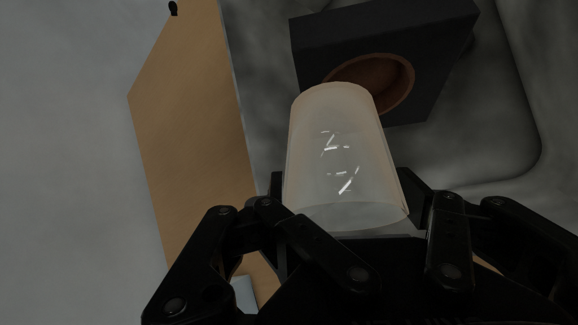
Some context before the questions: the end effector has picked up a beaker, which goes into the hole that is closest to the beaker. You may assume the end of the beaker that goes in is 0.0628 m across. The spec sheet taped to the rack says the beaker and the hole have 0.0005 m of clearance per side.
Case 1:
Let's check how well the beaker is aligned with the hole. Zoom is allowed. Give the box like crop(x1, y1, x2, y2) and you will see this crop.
crop(220, 20, 470, 270)
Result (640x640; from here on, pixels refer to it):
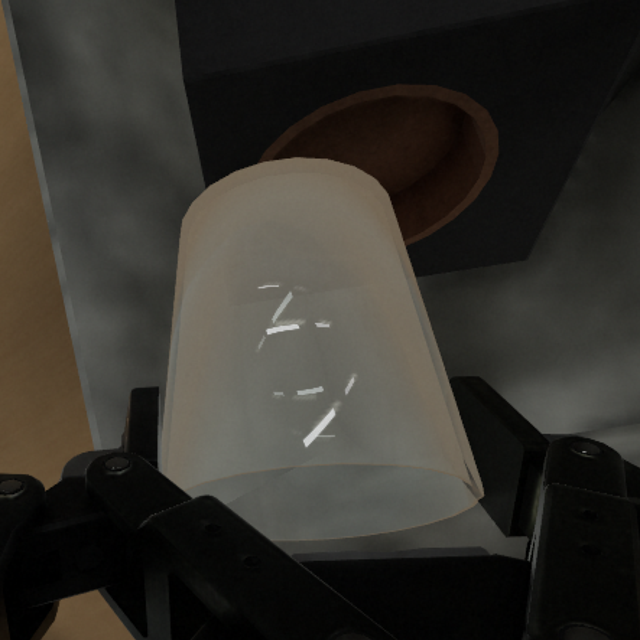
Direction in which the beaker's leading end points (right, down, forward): [-0.01, -0.90, 0.44]
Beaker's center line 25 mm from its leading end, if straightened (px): (297, 306)
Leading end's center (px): (284, 233)
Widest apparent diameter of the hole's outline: 240 px
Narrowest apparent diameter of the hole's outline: 145 px

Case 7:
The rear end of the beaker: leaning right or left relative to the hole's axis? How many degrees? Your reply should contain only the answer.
4° left

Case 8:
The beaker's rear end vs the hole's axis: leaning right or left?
Left
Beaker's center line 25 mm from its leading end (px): (292, 307)
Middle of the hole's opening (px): (367, 187)
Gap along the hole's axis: 10.7 mm
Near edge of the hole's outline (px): (356, 103)
